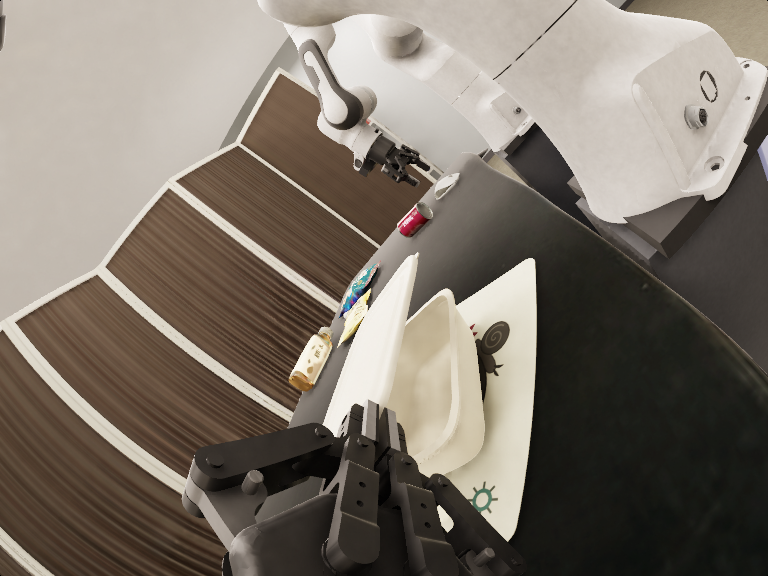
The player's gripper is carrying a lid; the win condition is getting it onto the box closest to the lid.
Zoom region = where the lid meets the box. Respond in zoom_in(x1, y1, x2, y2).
zoom_in(110, 100, 550, 540)
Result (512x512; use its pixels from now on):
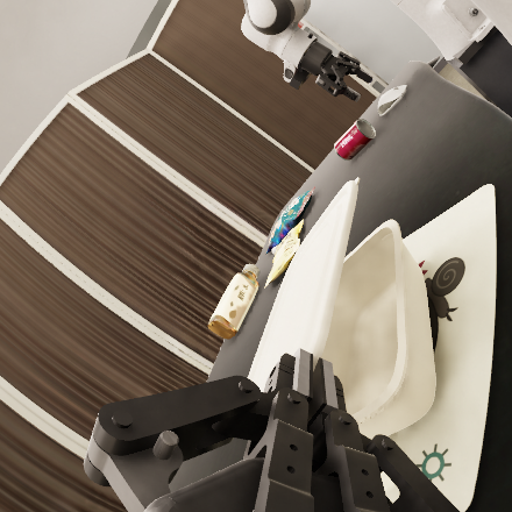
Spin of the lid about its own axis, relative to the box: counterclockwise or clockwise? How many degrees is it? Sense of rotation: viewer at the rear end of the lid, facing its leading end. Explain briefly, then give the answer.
Across its leading end, its midline runs from [265, 424] to [327, 219]
Matched to the box, that would run from [274, 417] to [319, 230]
So it's rolled about 8° clockwise
=> Clockwise, 8 deg
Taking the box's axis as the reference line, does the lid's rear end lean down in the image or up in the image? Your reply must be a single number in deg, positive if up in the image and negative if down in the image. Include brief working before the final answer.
Leading end at [302, 301]
10 mm back along its center line: [290, 295]
If it were straight, that would be at [291, 293]
The difference has a component of 1.7 px down in the image
At about 1.44 px/mm, that's 1.7 / 1.44 = 1.2 mm
Its rear end leans asin(1.2 / 10) = 7° that way, so its leading end points up in the image
=> -7
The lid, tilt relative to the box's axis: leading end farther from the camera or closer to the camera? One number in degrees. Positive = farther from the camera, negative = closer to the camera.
-5
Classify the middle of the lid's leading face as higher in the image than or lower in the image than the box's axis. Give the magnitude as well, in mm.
Lower, 2.1 mm
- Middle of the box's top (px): [342, 323]
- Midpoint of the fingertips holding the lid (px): [304, 377]
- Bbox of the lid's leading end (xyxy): [233, 168, 365, 442]
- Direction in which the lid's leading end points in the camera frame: [0.86, 0.48, 0.15]
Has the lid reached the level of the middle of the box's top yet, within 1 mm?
No
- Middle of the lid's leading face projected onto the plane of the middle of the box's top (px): [340, 326]
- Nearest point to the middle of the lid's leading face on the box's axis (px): [304, 298]
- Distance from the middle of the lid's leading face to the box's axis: 2.1 mm
